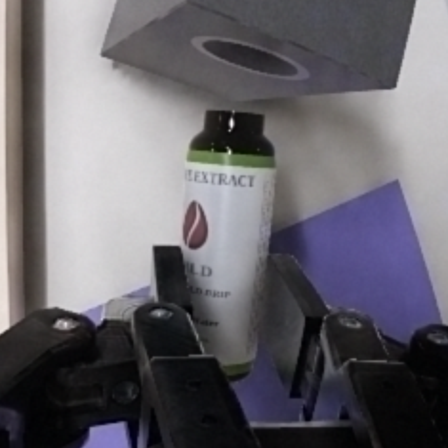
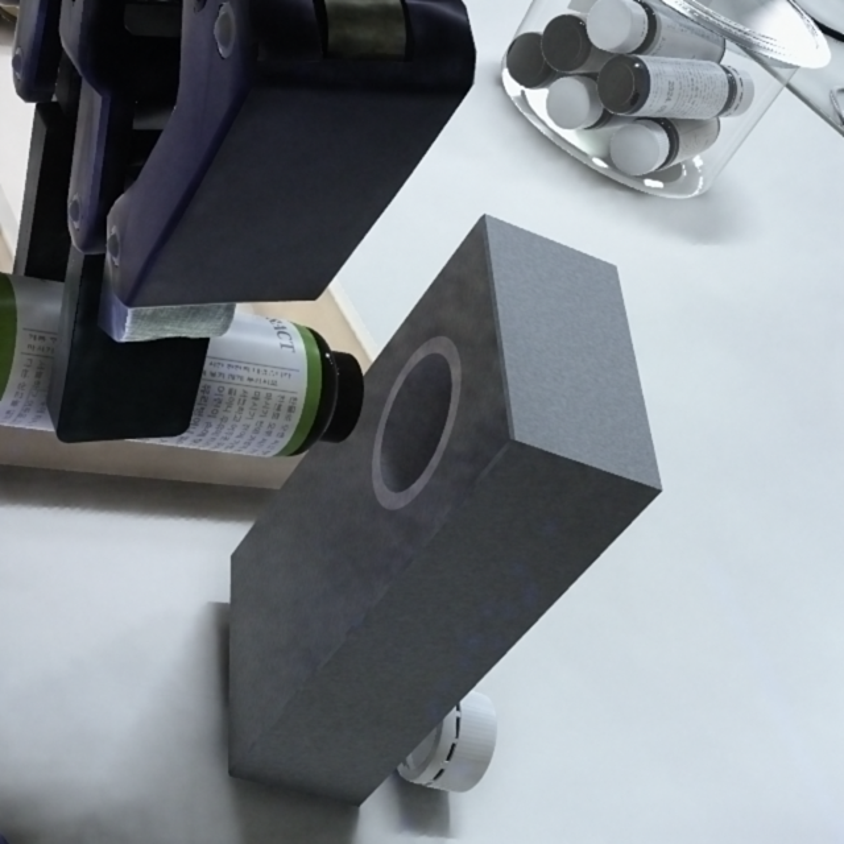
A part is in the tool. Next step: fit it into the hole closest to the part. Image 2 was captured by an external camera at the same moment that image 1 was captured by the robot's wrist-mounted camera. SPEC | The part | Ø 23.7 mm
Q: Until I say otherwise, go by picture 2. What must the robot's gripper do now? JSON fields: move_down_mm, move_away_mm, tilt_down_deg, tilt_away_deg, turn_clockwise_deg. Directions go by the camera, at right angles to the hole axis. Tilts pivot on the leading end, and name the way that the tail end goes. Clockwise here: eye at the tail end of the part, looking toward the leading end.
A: {"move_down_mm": -0.1, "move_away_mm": 0.0, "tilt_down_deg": -9, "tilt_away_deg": 10, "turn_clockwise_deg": 0}
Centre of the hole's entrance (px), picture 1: [250, 58]
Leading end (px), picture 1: [234, 113]
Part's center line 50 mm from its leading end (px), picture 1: [218, 301]
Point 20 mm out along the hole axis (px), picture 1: [229, 131]
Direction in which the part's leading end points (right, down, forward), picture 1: [0.07, -0.99, -0.12]
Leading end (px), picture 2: [340, 397]
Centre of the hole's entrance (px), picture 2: [414, 422]
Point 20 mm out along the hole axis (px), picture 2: [314, 388]
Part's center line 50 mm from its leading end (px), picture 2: [72, 358]
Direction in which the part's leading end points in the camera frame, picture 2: [0.83, 0.12, 0.54]
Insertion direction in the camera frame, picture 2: [0.87, 0.29, 0.39]
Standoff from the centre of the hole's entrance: 15.0 mm
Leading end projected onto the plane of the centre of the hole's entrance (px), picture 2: [414, 423]
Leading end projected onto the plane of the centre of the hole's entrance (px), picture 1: [250, 58]
